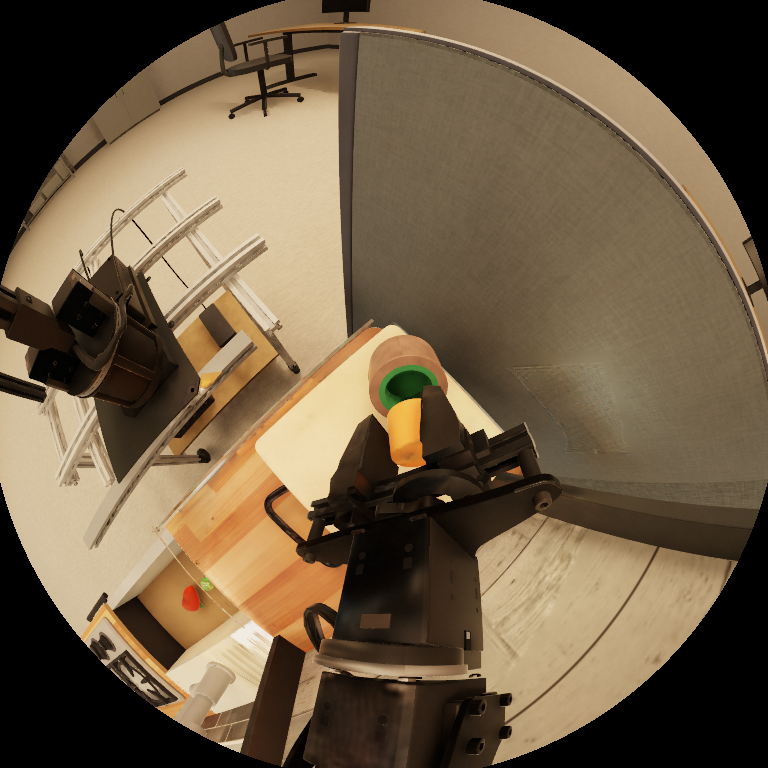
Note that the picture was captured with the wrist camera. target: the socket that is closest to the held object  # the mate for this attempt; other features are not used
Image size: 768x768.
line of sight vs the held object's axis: 52 deg
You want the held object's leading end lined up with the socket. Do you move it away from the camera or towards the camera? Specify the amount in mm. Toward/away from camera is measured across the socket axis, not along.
2.6 mm towards
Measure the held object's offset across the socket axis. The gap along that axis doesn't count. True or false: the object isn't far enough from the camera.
False
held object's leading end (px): [412, 414]
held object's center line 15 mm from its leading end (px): [416, 437]
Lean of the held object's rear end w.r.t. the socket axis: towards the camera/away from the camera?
away
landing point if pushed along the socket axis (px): [408, 395]
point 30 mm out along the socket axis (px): [416, 424]
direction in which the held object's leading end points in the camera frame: [-0.08, -0.70, 0.71]
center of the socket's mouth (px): [409, 391]
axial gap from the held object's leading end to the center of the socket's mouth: 18.2 mm
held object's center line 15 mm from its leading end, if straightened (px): [416, 432]
